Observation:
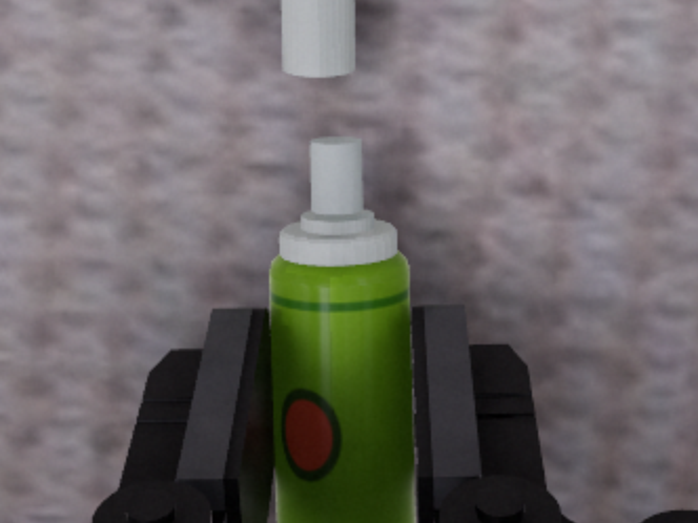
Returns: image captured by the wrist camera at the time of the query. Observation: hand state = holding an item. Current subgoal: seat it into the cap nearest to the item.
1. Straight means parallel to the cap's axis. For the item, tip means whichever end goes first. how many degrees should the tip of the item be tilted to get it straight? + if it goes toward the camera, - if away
+7.1°

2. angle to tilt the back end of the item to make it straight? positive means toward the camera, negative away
-7.1°

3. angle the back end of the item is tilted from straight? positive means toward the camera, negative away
+7.1°

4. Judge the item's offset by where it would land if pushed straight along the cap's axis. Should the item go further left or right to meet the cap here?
left

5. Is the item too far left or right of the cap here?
right

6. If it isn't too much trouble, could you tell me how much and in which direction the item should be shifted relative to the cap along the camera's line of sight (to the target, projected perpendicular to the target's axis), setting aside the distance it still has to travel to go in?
5 mm away from the camera

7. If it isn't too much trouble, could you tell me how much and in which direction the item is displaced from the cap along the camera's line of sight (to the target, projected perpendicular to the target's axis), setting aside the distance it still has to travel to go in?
5 mm toward the camera
